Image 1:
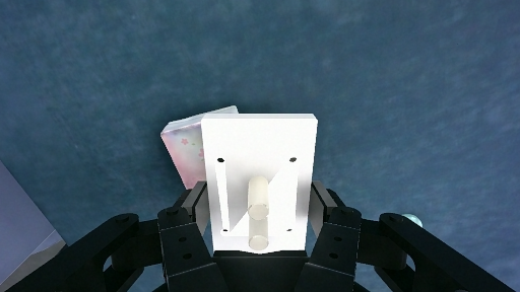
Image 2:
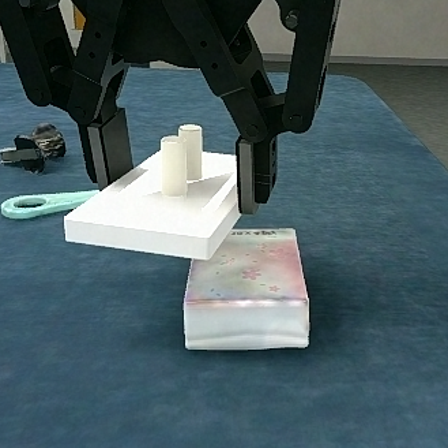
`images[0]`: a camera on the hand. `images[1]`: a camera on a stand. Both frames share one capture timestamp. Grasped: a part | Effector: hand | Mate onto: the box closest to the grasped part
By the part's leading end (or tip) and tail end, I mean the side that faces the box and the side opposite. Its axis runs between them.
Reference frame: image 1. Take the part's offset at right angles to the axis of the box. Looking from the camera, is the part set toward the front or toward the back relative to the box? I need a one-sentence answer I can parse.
It is set toward the front.
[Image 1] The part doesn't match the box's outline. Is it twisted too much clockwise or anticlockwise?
clockwise
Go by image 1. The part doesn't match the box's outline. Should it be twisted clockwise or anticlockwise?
anticlockwise
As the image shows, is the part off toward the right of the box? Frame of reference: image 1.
Yes
